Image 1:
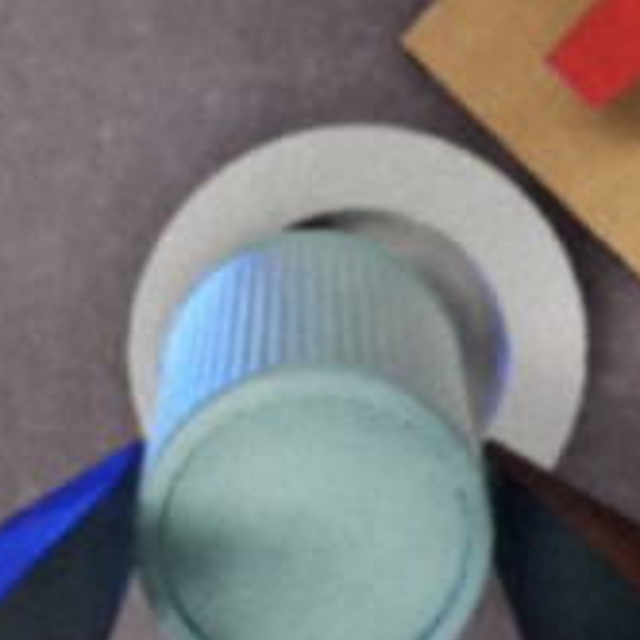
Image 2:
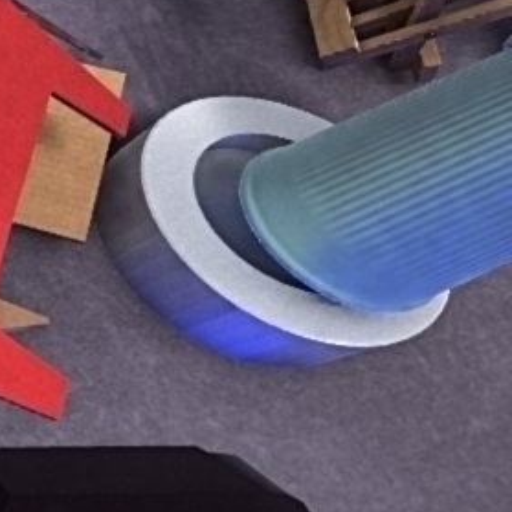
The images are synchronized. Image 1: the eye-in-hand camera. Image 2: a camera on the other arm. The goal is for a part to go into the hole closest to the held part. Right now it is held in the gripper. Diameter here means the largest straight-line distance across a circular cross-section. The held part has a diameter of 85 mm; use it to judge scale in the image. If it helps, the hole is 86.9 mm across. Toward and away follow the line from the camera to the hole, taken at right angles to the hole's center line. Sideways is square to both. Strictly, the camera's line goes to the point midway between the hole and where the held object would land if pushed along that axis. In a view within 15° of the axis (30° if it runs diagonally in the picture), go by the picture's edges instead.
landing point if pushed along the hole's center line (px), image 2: (322, 232)
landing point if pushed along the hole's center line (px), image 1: (312, 376)
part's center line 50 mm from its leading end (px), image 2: (477, 163)
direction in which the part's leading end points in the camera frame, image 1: [-0.04, -0.18, 0.98]
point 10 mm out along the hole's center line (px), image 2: (313, 198)
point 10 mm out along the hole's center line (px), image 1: (362, 363)
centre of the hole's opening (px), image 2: (291, 209)
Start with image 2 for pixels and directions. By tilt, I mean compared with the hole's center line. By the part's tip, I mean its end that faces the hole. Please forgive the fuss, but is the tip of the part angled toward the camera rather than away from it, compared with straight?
Yes
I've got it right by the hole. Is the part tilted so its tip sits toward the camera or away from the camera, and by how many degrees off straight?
Tip toward the camera, 4°
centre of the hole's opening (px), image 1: (360, 358)
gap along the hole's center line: 5 mm
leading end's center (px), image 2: (334, 227)
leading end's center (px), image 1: (312, 379)
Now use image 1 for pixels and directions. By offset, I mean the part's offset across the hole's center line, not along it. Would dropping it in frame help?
No
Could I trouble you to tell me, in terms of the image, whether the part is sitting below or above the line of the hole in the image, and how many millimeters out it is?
Below, 5 mm
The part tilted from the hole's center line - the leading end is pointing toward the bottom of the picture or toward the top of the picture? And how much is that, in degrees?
up, 4°
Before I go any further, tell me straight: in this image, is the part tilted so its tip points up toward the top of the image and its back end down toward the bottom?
Yes
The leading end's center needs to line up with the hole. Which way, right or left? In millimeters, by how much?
right, 14 mm
